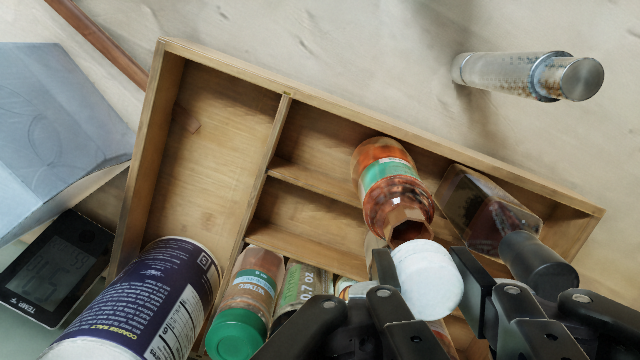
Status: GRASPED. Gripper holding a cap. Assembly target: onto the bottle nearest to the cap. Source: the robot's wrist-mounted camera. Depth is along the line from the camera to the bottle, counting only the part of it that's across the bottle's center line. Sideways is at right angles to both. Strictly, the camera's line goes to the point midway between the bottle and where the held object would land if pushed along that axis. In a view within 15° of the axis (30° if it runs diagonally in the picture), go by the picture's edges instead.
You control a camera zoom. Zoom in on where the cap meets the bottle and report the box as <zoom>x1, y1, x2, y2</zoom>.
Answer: <zoom>350, 180, 480, 310</zoom>
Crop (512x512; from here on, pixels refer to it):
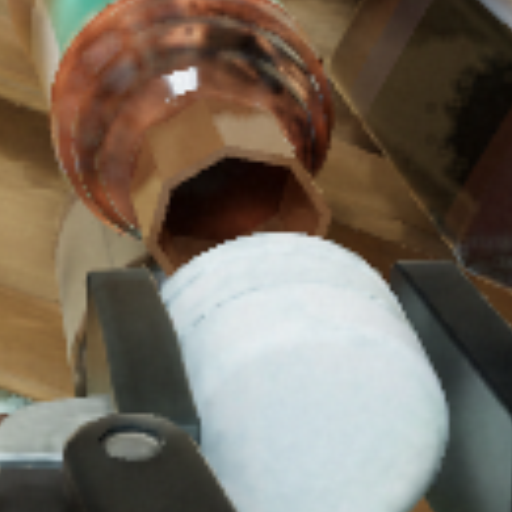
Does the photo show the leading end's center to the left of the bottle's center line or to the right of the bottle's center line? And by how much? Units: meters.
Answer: Left, 0.0019 m
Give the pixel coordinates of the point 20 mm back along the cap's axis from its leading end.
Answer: [314, 451]
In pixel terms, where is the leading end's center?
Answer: [270, 347]
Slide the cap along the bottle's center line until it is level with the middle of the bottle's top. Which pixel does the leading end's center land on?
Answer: [224, 235]
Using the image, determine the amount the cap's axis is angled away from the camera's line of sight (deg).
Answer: 33°
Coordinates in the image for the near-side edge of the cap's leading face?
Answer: [224, 238]
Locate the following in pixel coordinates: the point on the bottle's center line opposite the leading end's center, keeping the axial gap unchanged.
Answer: [286, 340]
